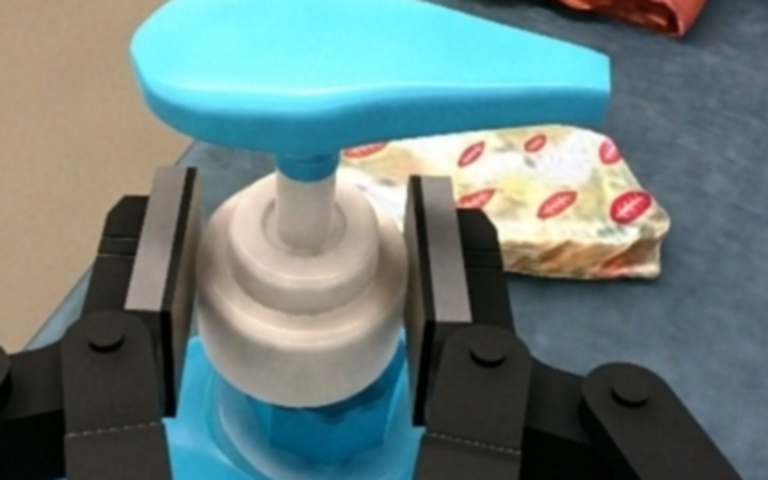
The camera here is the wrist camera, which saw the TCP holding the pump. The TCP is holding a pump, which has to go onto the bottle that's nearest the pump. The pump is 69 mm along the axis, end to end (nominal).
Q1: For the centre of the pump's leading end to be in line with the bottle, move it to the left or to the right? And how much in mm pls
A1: Right, 5.4 mm
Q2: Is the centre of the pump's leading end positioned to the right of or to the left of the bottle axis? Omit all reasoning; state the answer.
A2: Left
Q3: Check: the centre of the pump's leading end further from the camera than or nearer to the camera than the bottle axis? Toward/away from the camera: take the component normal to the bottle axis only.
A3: Nearer
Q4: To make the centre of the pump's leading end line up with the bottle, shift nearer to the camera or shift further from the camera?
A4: Further
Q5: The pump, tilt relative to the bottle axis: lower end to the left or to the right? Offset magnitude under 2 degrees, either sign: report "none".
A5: none
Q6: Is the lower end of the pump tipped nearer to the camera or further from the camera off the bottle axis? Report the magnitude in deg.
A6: Further, 0.3 degrees
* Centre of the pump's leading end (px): [300, 316]
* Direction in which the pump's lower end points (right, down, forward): [-0.03, 0.65, 0.76]
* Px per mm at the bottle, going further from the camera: 4.7
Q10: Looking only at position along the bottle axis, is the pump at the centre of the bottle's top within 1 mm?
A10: No
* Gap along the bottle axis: 14.8 mm
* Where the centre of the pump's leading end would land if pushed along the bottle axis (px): [297, 361]
